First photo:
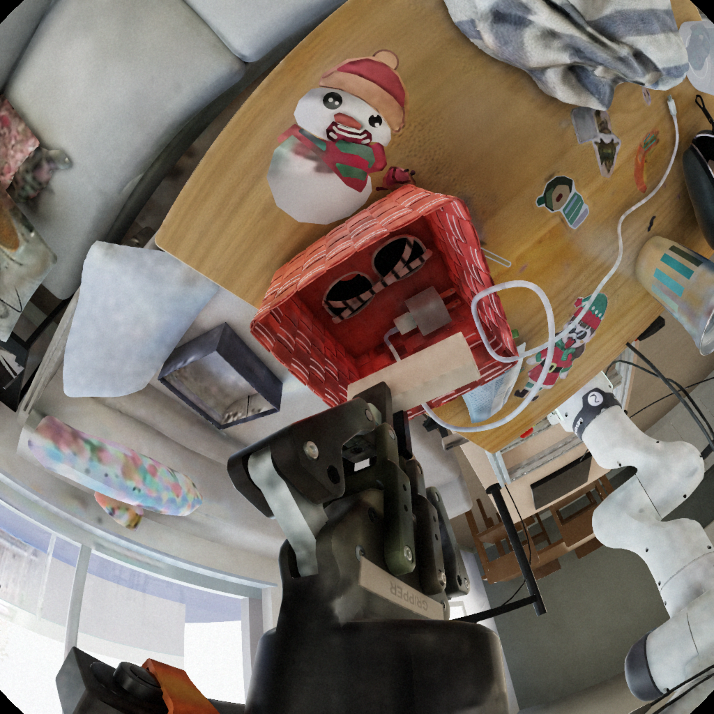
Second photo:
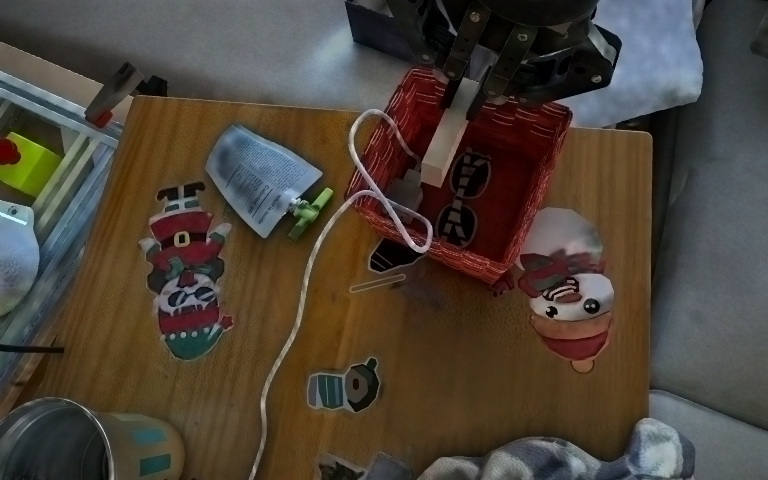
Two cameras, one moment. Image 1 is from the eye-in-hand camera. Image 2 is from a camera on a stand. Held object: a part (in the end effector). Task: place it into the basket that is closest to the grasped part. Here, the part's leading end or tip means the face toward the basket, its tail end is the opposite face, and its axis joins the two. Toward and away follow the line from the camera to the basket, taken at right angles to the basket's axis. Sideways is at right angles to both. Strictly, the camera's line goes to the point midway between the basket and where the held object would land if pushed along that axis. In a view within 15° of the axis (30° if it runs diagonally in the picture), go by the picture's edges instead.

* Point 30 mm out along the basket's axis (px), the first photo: (414, 371)
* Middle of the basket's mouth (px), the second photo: (457, 160)
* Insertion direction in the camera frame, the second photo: [0.12, 0.29, 0.95]
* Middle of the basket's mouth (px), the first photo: (401, 338)
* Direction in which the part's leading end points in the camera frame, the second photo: [0.04, 0.39, 0.92]
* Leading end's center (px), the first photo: (407, 367)
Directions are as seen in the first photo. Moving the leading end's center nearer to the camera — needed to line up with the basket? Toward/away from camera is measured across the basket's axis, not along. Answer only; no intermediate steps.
Yes
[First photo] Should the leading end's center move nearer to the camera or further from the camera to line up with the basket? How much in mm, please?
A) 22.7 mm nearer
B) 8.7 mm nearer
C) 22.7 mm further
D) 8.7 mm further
B
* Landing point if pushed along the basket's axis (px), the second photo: (449, 152)
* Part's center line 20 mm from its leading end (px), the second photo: (451, 125)
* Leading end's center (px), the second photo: (449, 141)
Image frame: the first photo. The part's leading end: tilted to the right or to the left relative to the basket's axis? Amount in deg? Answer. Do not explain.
Right, 8°
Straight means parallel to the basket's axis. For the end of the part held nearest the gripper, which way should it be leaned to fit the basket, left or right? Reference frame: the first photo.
right
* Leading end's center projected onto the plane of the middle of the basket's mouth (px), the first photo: (400, 350)
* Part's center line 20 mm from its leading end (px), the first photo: (411, 392)
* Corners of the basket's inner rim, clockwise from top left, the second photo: (412, 66), (570, 117), (508, 268), (344, 203)
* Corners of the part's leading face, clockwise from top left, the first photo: (347, 384), (460, 330), (470, 348), (360, 398)
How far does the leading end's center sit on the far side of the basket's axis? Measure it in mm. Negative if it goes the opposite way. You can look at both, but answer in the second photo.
+6.9
